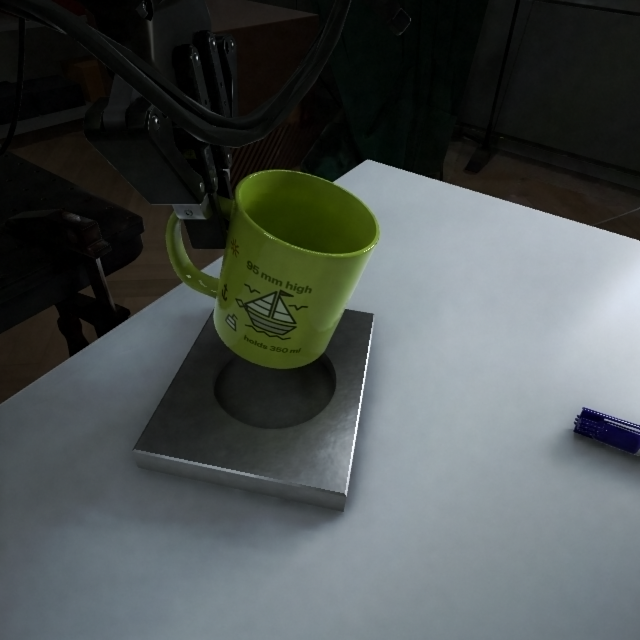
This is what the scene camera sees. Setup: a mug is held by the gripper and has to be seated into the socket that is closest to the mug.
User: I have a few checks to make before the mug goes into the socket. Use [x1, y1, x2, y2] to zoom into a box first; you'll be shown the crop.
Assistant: [40, 70, 430, 460]
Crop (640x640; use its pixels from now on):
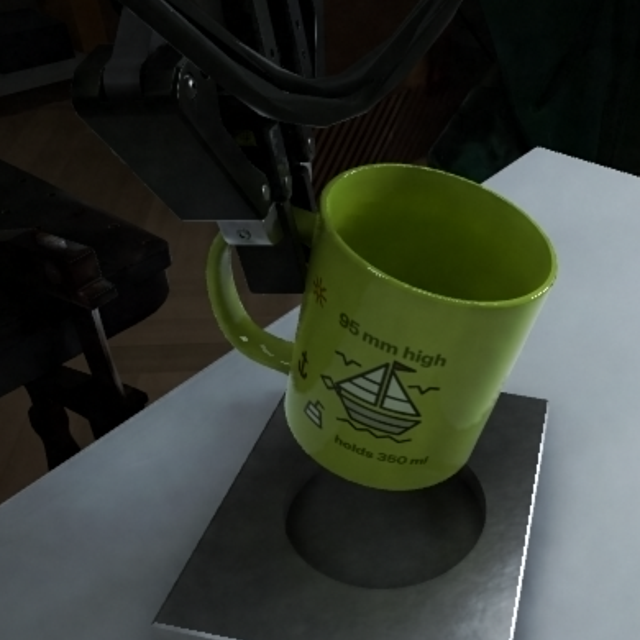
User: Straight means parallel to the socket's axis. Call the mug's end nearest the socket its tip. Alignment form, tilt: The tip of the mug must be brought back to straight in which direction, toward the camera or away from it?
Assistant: The tip must be brought back 3° toward the camera.
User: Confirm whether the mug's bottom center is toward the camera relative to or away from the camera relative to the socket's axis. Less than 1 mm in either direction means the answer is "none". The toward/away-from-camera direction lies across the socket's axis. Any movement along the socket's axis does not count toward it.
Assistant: away
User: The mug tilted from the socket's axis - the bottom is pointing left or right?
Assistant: left
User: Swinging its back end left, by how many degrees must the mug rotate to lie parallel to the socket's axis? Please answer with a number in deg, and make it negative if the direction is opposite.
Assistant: 13
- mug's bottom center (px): [382, 414]
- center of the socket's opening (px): [385, 503]
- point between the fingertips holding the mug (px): [289, 274]
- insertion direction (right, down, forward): [-0.06, 0.74, 0.67]
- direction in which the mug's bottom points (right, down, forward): [-0.29, 0.69, 0.67]
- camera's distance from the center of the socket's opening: 32.1 cm
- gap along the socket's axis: 24 mm
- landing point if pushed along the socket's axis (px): [383, 454]
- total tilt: 14°
